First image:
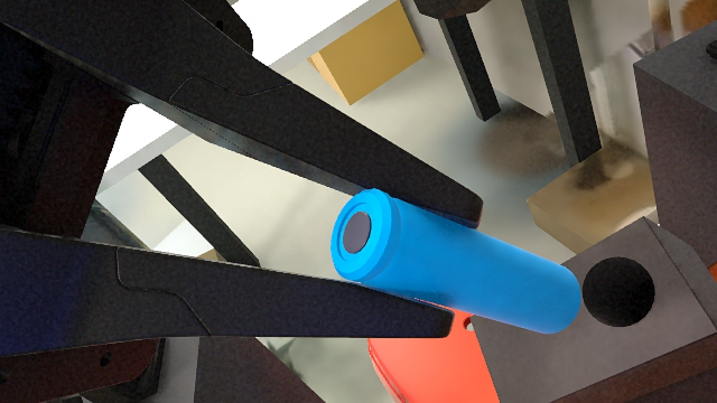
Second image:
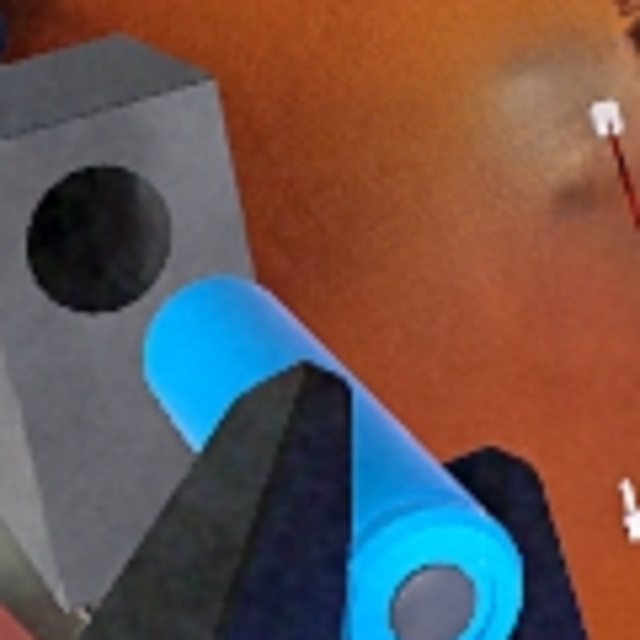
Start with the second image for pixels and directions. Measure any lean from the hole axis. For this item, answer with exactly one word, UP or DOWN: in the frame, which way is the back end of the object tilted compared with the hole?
DOWN

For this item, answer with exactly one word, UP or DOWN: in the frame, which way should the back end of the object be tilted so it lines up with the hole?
UP

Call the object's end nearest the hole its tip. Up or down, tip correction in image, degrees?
Down 3°

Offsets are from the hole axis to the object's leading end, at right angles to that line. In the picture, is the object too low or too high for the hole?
It's too low in the picture.

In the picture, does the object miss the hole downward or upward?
It misses downward in the picture.

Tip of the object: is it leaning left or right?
Right.

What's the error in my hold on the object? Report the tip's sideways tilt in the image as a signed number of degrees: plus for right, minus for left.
3°

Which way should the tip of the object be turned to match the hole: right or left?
Left

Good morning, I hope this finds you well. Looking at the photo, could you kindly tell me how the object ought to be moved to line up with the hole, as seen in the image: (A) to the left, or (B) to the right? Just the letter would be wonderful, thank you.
A

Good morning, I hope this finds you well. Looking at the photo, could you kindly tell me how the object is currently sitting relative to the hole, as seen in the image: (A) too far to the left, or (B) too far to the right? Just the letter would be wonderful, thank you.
B
